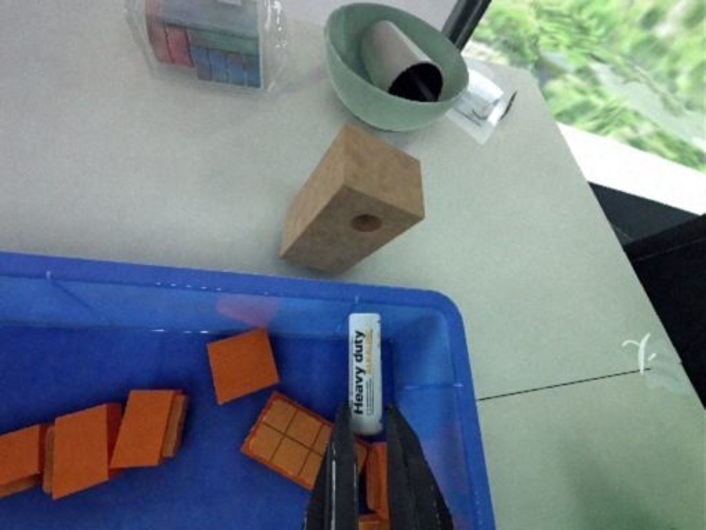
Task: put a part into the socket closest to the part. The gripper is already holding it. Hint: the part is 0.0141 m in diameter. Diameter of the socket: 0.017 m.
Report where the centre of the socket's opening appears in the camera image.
[366, 223]
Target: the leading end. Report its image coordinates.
[364, 314]
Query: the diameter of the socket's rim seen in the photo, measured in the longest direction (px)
32 px
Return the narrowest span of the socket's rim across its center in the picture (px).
18 px
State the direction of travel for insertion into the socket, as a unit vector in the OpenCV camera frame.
[0.03, -0.91, 0.42]
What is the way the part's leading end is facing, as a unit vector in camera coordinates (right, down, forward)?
[0.00, -0.97, 0.24]
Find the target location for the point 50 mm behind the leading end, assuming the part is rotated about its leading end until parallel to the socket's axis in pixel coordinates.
[362, 438]
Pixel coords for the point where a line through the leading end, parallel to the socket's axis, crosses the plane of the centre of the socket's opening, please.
[365, 225]
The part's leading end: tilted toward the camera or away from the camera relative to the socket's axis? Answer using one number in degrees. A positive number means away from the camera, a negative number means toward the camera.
-11
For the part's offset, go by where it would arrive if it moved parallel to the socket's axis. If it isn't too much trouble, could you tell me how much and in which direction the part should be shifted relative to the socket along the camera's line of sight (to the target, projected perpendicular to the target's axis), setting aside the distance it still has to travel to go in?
2.1 mm toward the camera
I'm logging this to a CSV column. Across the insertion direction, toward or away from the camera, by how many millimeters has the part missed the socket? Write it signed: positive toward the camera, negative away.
-2.1
